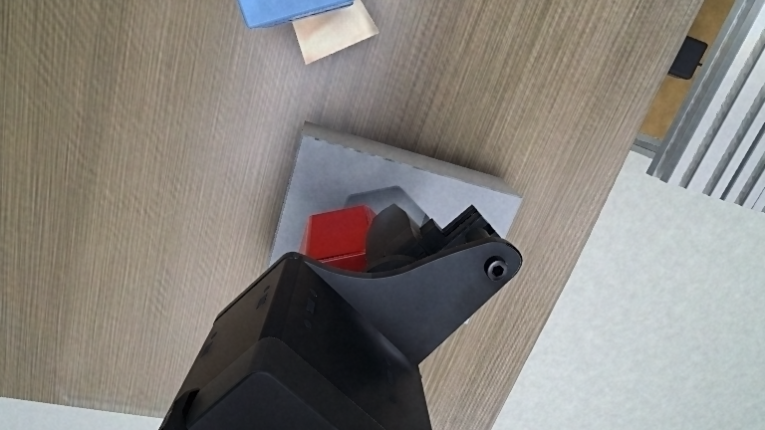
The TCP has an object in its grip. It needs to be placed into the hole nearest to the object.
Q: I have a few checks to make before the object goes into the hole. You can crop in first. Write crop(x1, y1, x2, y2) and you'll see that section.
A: crop(190, 100, 520, 430)
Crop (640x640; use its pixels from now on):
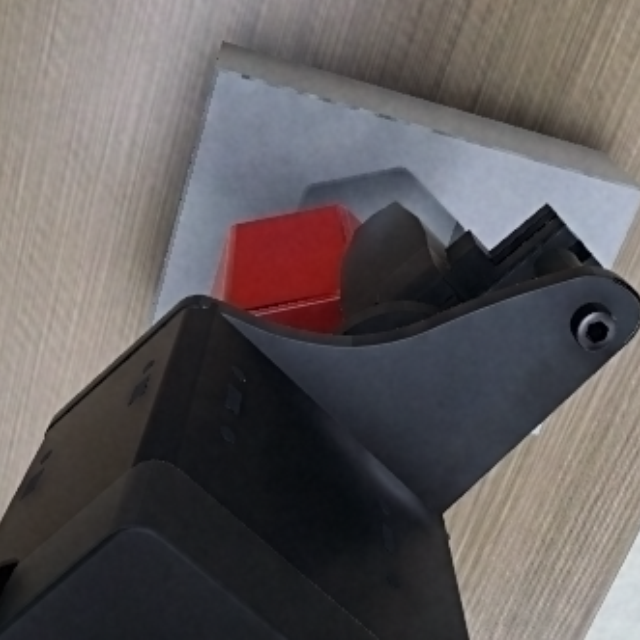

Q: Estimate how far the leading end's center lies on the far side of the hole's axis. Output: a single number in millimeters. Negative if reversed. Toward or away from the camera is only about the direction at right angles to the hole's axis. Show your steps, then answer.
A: Leading end at (308,298), hole at (372,253)
Gap along the axis ≈ 24.9 mm
Pushed straight in, it lands at (303,251)
Its miss has a component of 14.9 px nearer to the camera
Scale that way ≈ 3.88 px/mm
Offset = 14.9 / 3.88 = 3.8 mm
Final answer: -3.8

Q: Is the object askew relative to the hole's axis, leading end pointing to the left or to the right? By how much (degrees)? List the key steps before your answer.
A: Leading end at (308,298)
10 mm back along its center line: (310,320)
If it were straight, that would be at (310,320)
The difference has a component of 0.1 px to the right
At about 5.06 px/mm, that's 0.1 / 5.06 = 0.0 mm
Its tail end leans asin(0.0 / 10) = 0° that way
Final answer: 0°
